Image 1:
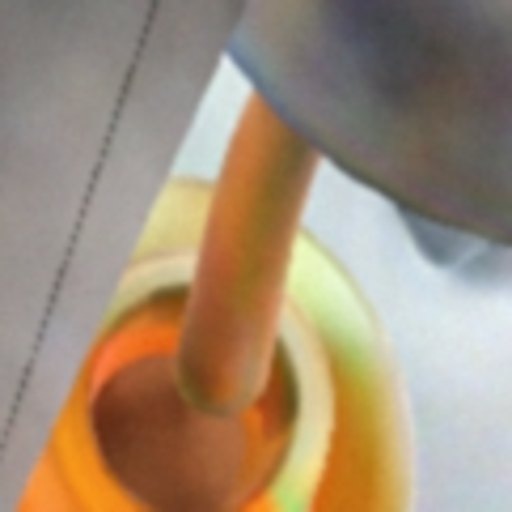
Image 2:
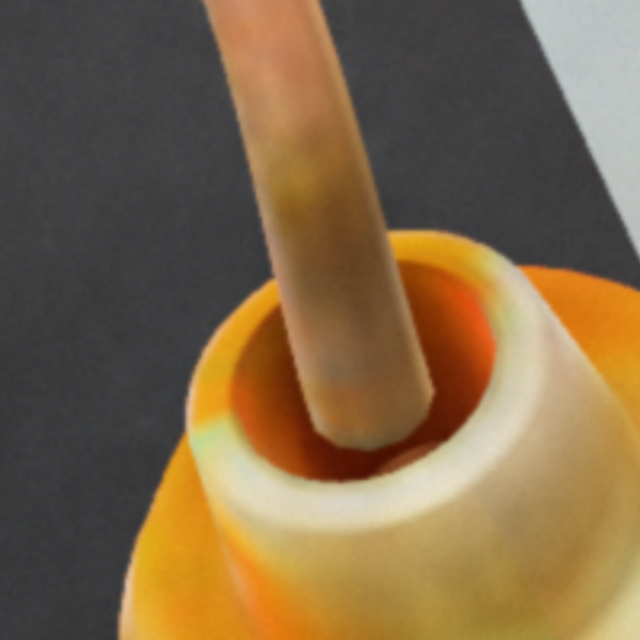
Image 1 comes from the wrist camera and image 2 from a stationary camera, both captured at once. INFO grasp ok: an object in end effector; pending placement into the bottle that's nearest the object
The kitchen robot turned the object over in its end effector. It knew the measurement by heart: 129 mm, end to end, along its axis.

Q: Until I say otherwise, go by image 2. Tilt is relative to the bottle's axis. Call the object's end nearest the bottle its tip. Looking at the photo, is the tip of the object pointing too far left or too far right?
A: It's pointing too far left.
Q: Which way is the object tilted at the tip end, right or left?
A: Left
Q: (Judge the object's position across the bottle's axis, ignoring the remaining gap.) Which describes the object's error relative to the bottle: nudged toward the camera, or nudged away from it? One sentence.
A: It's nudged toward the camera.
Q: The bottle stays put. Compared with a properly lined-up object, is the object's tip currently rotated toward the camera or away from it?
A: The tip is rotated 4° away from the camera.
